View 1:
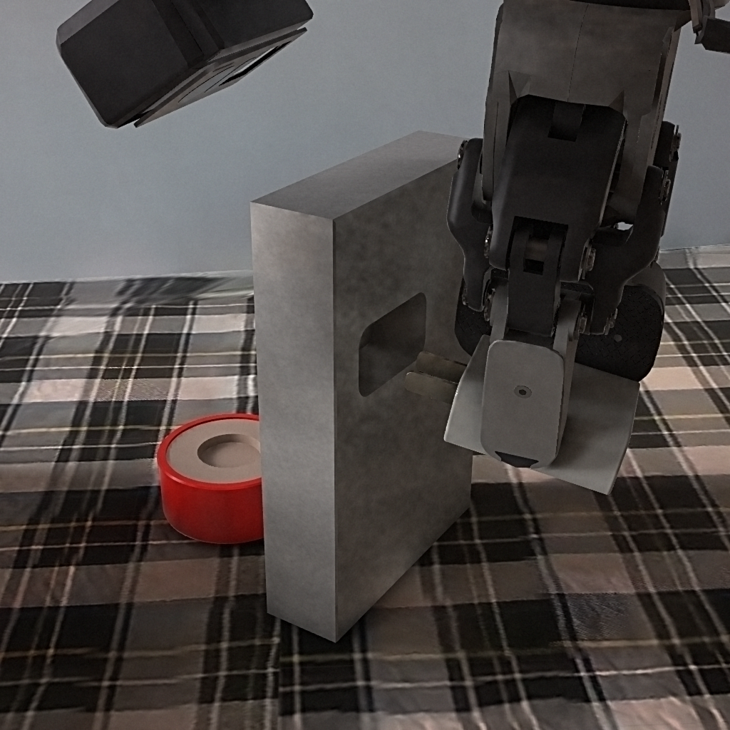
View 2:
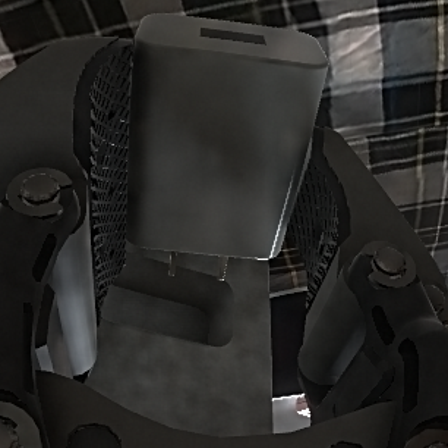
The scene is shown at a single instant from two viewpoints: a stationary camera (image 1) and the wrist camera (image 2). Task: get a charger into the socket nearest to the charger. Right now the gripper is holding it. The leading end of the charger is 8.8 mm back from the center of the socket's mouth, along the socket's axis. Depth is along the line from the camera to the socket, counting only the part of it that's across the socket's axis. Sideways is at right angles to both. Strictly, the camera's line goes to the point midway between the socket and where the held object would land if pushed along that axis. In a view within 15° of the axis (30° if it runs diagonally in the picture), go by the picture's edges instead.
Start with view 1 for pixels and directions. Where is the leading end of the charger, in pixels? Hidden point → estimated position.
(411, 368)
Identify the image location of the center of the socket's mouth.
(393, 343)
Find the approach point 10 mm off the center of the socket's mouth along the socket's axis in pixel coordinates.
(423, 351)
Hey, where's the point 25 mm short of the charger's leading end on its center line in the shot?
(493, 395)
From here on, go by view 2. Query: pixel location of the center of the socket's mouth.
(167, 298)
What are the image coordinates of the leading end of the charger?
(195, 273)
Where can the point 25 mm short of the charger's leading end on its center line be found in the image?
(207, 196)
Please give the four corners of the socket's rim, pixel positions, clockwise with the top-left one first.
(104, 244), (234, 281), (233, 350), (89, 316)
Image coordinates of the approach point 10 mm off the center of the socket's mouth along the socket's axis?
(179, 279)
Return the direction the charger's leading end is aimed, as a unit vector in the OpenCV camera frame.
[-0.13, 0.84, 0.52]
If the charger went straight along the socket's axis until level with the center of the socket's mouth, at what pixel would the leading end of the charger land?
(184, 289)
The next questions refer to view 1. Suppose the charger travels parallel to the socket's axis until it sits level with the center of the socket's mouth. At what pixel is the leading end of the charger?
(385, 361)
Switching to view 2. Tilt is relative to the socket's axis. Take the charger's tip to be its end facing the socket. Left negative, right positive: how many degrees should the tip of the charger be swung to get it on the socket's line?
-18°
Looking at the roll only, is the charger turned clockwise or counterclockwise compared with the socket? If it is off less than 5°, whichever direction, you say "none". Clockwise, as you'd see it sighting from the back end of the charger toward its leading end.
none
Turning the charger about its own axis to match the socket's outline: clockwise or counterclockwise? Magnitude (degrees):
1° counterclockwise
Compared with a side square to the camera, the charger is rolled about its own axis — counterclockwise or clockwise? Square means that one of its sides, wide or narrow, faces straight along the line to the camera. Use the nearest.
Counterclockwise
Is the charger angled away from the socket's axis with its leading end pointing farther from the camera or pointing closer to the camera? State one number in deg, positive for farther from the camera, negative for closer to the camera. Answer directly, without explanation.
-4
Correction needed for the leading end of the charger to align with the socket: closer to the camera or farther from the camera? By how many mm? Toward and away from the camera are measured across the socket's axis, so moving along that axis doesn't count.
6 mm closer
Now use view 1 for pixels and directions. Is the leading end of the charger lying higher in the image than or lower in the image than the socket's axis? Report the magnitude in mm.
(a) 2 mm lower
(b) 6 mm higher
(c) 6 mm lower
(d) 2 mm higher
c
